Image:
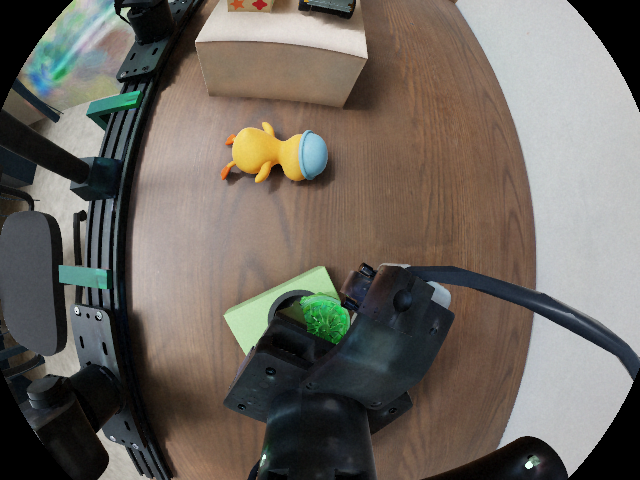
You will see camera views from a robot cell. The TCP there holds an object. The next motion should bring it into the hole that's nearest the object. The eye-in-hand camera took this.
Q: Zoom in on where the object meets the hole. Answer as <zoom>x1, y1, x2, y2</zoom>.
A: <zoom>260, 240, 390, 370</zoom>
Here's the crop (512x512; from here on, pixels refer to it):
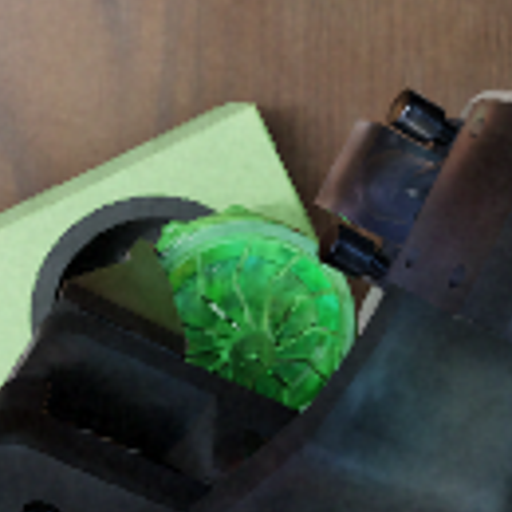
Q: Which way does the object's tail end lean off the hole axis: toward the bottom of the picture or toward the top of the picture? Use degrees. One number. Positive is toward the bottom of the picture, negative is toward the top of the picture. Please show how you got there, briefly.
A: Leading end at (227,303)
30 mm back along its center line: (249,348)
If it were straight, that would be at (257,337)
The difference has a component of 10.8 px toward the bottom of the picture
At about 4.51 px/mm, that's 10.8 / 4.51 = 2.4 mm
Its tail end leans asin(2.4 / 30) = 5° that way, so its leading end points toward the top of the picture
So: 5
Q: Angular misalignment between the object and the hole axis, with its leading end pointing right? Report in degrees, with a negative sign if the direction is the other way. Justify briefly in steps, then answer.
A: Leading end at (227,303)
30 mm back along its center line: (249,348)
If it were straight, that would be at (257,337)
The difference has a component of 7.8 px left
At about 4.69 px/mm, that's 7.8 / 4.69 = 1.7 mm
Its tail end leans asin(1.7 / 30) = 3° that way, so its leading end points right
So: 3
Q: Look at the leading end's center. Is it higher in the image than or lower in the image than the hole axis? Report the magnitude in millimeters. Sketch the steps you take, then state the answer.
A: Leading end at (227,303), hole at (154,316)
Gap along the axis ≈ 17.5 mm
Pushed straight in, it lands at (213,287)
Its miss has a component of 27.0 px toward the top of the picture
Scale that way ≈ 3.73 px/mm
Offset = 27.0 / 3.73 = 7.2 mm
So: 7.2 mm higher
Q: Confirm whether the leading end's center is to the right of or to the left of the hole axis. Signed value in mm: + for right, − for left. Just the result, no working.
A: 15.4
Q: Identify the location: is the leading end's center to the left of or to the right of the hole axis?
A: Right
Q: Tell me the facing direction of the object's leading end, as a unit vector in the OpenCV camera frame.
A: [-0.16, 0.00, 0.99]
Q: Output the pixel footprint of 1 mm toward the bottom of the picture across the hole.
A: 3.7
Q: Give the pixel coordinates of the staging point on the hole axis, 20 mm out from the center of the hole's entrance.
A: (165,338)
